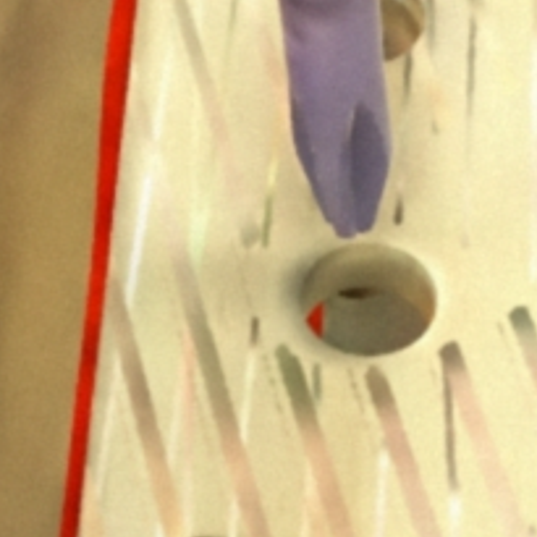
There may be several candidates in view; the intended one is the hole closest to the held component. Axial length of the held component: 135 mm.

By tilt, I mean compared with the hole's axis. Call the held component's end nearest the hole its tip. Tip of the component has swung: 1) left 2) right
2

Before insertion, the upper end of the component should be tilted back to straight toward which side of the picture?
Right

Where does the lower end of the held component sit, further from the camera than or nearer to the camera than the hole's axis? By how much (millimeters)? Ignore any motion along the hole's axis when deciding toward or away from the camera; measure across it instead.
Further, 2.9 mm

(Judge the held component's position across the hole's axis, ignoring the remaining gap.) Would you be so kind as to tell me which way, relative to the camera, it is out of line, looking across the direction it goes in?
Away from the camera

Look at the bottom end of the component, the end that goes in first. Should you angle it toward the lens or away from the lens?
away

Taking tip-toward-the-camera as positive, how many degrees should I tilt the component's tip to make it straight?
-5 degrees

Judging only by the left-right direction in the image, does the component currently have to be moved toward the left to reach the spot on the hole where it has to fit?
No
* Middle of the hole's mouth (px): [369, 297]
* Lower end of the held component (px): [351, 224]
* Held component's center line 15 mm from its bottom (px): [341, 128]
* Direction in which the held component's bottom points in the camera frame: [0.10, 0.65, 0.75]
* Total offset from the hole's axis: 3.7 mm
